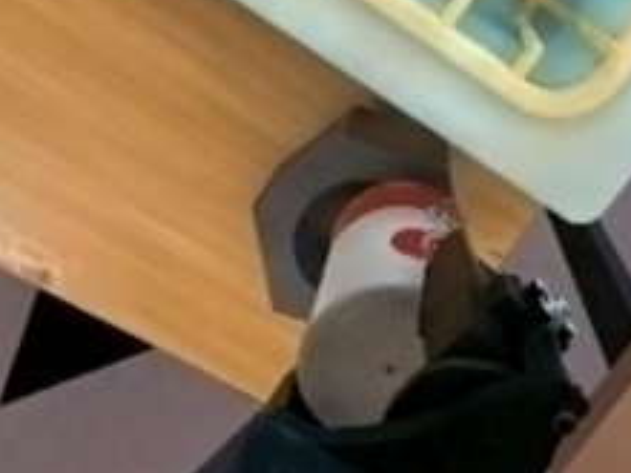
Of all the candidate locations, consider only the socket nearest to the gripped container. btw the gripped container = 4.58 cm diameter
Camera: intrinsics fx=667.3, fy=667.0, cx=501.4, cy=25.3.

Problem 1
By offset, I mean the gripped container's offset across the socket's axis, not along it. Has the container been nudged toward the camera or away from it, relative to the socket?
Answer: Toward it
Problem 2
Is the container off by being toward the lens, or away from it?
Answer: Toward the lens, 9.5 mm.
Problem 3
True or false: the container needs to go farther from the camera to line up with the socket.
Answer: True
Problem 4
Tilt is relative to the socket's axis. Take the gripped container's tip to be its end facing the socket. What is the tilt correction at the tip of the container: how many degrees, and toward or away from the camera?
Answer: 4° away from the camera
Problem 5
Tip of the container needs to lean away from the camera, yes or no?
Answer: Yes
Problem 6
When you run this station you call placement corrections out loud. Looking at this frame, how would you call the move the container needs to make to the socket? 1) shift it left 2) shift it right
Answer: 1
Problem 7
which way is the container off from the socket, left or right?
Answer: right
